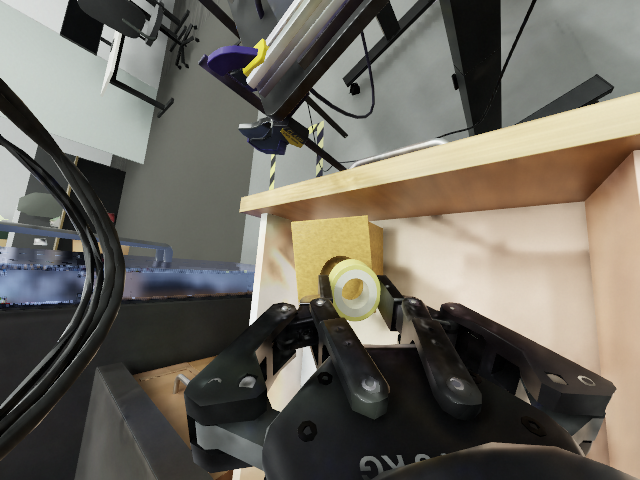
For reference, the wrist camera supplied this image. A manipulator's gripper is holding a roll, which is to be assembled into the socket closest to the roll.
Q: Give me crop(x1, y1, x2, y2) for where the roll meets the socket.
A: crop(310, 230, 410, 330)
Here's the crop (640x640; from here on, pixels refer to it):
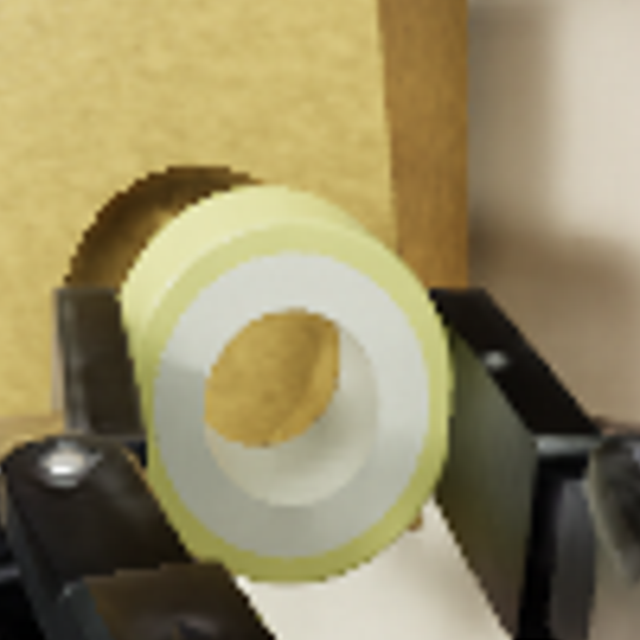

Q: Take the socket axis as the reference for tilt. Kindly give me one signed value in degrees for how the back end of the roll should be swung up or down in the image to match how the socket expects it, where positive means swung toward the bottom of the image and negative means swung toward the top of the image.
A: -8°

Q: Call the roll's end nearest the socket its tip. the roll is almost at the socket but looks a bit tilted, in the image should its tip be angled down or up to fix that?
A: its tip should be angled down.

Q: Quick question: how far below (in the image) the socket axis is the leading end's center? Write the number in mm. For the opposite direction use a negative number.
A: -1.6

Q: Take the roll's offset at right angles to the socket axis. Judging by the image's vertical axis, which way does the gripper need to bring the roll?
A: Down
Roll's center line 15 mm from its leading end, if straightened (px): (290, 387)

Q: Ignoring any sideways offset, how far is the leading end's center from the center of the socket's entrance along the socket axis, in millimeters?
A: Hard to tell from nearly end-on: roughly 20 to 41 mm. A side view would help.
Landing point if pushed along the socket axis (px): (219, 315)
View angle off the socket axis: 14 deg
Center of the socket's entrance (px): (201, 327)
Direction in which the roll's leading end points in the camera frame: [-0.06, -0.15, 0.99]
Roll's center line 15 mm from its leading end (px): (288, 407)

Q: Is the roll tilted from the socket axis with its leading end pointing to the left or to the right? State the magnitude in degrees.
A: Right, 1 deg

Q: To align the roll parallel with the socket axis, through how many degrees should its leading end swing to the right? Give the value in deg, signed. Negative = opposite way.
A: -1
